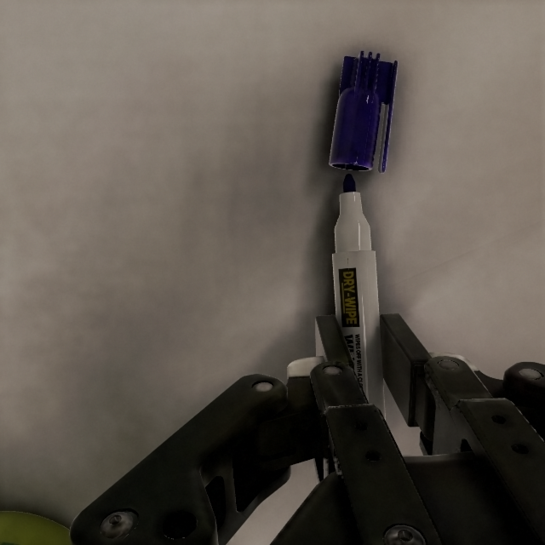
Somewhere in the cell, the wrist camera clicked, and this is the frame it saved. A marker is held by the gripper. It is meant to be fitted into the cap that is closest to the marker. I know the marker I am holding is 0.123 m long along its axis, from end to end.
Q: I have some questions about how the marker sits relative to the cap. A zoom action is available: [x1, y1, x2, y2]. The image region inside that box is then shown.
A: [300, 150, 420, 270]
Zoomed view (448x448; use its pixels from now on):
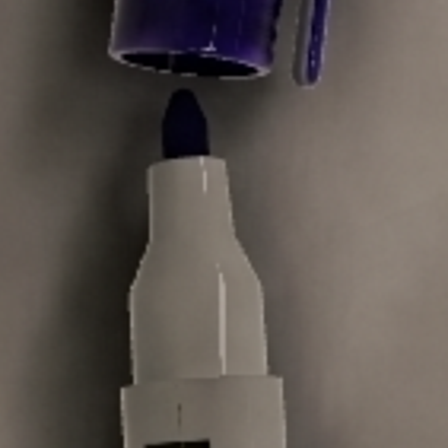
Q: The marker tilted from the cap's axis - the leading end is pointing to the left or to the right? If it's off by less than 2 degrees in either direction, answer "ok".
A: left
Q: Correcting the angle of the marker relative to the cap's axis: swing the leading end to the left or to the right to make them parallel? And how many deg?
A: right, 12 degrees
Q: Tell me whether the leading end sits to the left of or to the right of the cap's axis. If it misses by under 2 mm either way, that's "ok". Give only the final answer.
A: ok
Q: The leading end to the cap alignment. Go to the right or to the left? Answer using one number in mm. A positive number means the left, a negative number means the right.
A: 0
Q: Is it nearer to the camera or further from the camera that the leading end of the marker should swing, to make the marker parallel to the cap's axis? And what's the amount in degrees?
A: nearer, 6 degrees
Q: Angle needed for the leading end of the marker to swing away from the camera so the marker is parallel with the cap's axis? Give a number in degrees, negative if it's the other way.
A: -6
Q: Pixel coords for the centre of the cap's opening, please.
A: (189, 63)
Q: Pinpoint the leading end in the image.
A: (182, 87)
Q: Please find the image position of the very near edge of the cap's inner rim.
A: (191, 52)
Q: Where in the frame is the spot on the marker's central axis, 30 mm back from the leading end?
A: (201, 400)
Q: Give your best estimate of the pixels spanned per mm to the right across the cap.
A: 10.6
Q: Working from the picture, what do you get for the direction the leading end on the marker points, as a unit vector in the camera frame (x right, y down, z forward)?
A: [-0.05, -1.00, 0.05]
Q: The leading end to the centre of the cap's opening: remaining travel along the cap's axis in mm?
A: 2 mm
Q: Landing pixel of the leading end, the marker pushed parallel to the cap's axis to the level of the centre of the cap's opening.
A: (185, 63)
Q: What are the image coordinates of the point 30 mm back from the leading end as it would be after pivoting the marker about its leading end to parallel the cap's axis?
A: (137, 398)
